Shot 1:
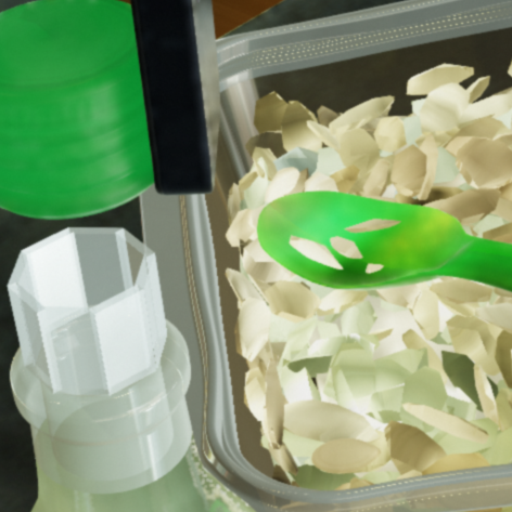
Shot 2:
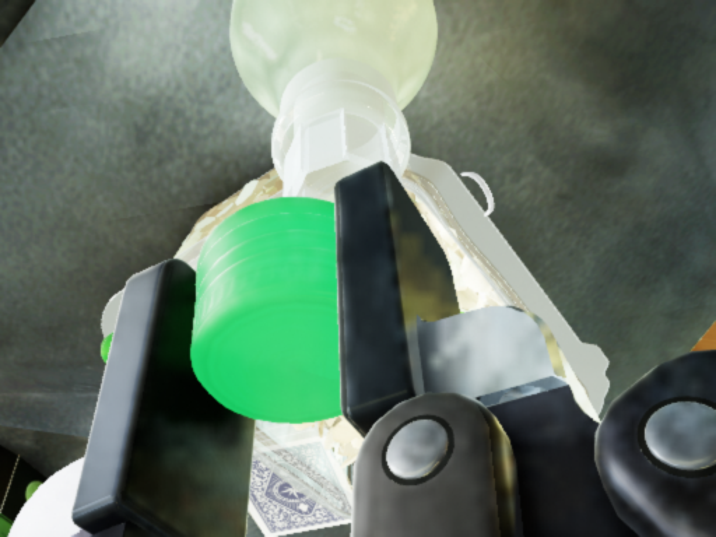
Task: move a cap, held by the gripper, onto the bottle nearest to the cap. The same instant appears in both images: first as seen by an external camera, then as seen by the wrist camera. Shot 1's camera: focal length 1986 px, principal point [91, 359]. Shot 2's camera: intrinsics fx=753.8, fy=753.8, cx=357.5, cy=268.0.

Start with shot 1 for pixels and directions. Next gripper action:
Swing the cap's tail end 3° closer to the camera, pivoting on its leading end. Move the cap 2 mm left and 10 mm farther from the camera. Then slide it straight on.
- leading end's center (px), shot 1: [75, 168]
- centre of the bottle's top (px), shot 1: [81, 269]
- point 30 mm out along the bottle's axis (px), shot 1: [45, 79]
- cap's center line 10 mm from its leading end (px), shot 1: [62, 98]
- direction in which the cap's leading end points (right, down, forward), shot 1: [0.15, 0.79, 0.60]
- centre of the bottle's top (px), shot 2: [344, 205]
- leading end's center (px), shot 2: [294, 264]
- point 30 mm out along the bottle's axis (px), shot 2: [353, 335]
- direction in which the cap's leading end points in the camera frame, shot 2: [-0.08, -0.67, 0.74]
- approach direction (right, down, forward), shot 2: [-0.05, -0.65, 0.76]
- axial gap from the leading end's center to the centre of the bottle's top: 23 mm
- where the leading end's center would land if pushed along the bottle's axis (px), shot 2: [296, 171]
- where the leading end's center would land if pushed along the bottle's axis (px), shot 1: [101, 312]
